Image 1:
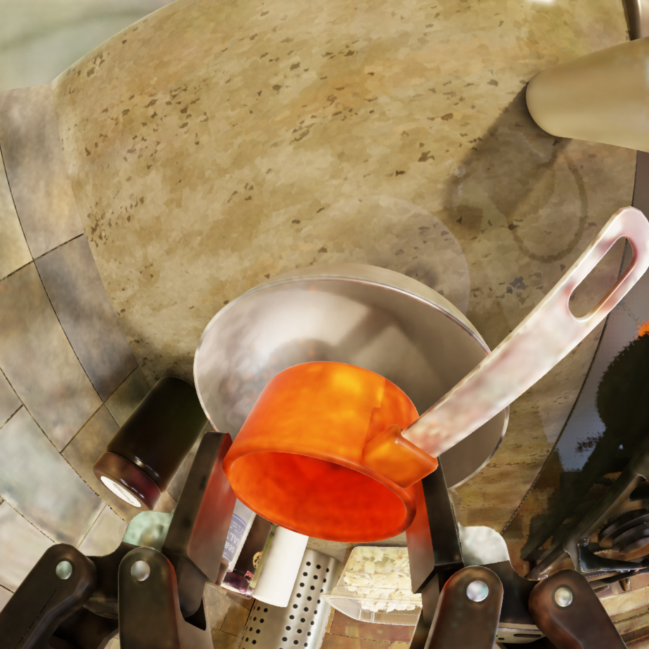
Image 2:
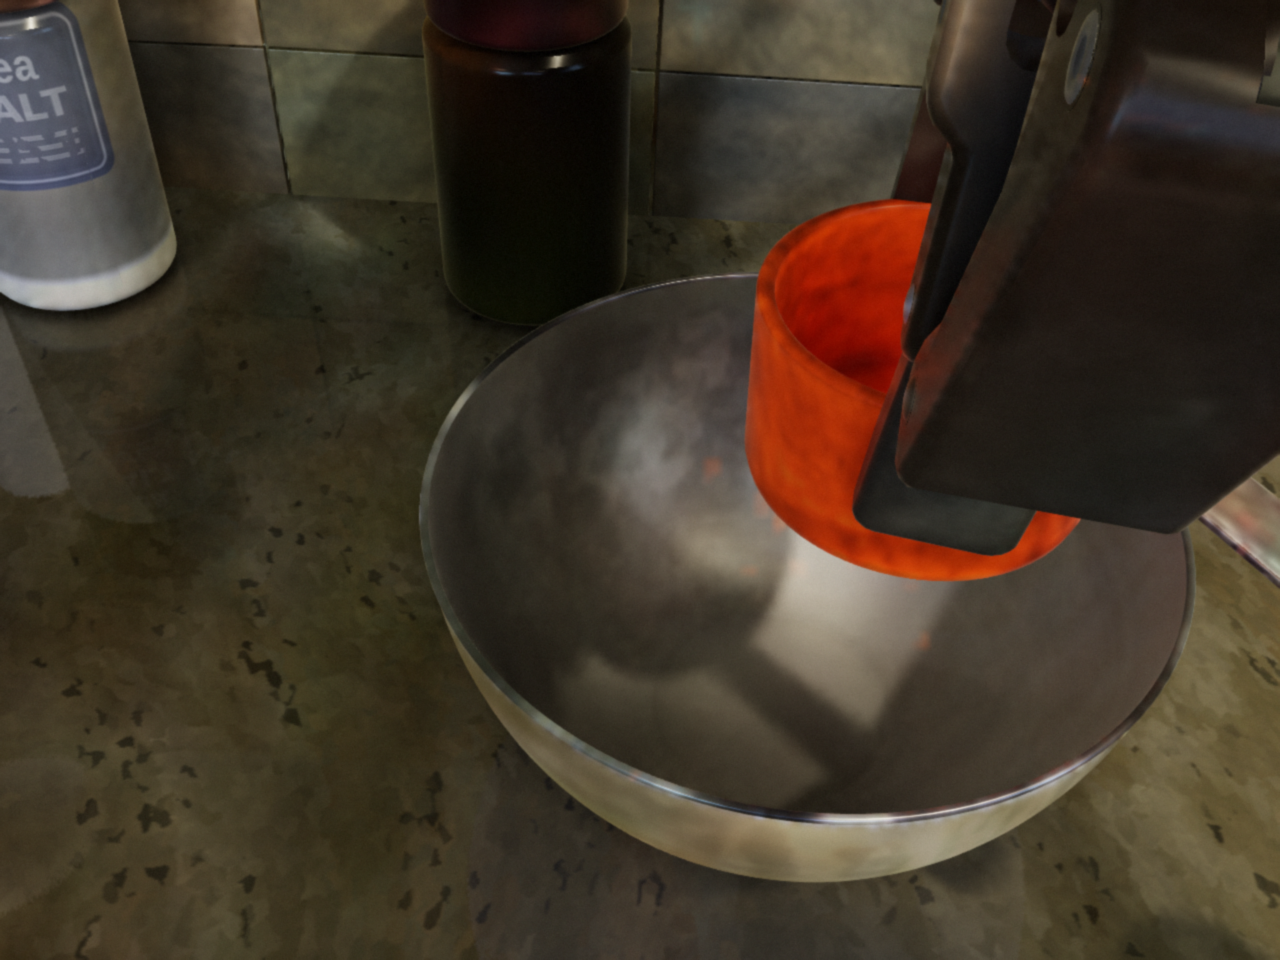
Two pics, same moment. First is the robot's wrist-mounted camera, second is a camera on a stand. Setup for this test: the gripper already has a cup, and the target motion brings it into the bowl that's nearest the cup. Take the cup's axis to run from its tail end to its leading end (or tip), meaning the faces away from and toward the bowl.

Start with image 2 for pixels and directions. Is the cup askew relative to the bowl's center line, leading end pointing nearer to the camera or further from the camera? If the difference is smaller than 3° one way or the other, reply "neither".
neither
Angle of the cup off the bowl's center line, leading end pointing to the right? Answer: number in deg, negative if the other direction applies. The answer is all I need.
+1
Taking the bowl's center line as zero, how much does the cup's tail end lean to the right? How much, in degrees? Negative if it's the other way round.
-1
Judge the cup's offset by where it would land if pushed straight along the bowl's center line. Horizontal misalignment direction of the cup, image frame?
right
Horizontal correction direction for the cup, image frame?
left
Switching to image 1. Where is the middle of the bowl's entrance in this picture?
(340, 429)
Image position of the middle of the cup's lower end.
(340, 418)
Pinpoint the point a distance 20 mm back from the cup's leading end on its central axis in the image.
(325, 470)
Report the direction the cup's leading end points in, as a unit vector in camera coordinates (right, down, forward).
[0.24, -0.54, 0.80]
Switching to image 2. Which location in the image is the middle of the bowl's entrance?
(802, 488)
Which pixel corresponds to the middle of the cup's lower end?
(911, 468)
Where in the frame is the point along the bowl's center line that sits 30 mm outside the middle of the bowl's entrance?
(826, 339)
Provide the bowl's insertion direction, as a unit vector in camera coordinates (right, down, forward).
[-0.03, 0.72, 0.69]
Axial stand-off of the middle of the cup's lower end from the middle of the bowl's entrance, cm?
0.86 cm
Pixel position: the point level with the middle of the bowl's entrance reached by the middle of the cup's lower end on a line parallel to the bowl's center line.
(902, 507)
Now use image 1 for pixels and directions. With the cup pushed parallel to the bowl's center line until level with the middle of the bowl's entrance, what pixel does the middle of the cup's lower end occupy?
(345, 400)
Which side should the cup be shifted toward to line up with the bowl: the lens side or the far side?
the far side
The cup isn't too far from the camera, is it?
No, it isn't.
